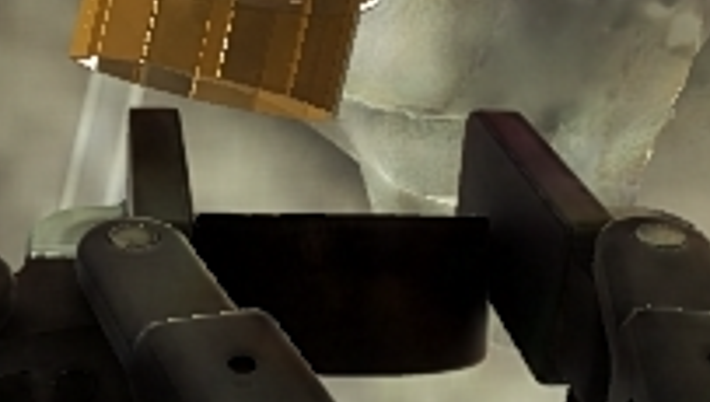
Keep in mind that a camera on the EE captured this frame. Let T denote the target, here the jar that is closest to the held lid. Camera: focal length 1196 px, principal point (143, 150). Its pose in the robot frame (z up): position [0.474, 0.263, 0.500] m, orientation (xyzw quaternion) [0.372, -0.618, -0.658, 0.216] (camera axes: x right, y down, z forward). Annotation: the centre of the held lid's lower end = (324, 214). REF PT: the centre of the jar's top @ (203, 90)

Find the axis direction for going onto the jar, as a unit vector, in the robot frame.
[0.00, 0.00, -1.00]
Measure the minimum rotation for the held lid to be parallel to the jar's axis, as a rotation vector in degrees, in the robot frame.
[-10, 8, 0]
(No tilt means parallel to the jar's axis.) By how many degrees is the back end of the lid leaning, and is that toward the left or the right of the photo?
12°, toward the right.
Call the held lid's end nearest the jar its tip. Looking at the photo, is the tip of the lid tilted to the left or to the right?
To the left.
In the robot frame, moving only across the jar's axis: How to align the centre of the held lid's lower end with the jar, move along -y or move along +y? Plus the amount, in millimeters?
+y, 16.1 mm
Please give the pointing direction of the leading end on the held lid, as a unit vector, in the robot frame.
[0.13, 0.17, -0.98]
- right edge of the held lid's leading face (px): (487, 216)
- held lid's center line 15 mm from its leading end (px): (324, 322)
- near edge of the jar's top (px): (197, 73)
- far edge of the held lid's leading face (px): (315, 213)
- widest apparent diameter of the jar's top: 272 px
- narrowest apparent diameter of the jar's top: 27 px
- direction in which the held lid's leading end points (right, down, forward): [0.01, -1.00, 0.05]
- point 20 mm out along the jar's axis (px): (171, 228)
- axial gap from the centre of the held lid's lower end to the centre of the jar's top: 13.3 mm
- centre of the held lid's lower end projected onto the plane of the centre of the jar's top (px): (345, 121)
